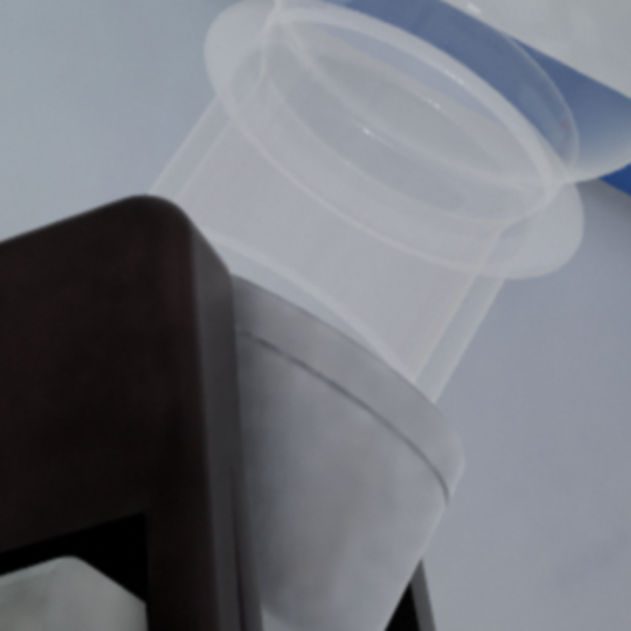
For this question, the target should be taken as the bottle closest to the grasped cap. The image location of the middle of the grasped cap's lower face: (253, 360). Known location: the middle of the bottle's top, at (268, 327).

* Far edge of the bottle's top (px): (243, 368)
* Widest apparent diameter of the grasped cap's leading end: 464 px
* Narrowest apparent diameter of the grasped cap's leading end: 124 px
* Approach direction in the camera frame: [0.54, -0.74, 0.40]
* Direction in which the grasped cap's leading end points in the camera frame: [0.46, -0.79, 0.40]
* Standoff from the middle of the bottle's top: 3 mm
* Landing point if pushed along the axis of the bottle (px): (271, 331)
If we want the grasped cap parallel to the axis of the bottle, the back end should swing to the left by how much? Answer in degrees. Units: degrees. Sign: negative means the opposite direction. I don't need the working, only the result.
5
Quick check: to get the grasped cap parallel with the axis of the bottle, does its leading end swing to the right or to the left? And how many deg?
Right, 5 deg
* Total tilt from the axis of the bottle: 5 deg
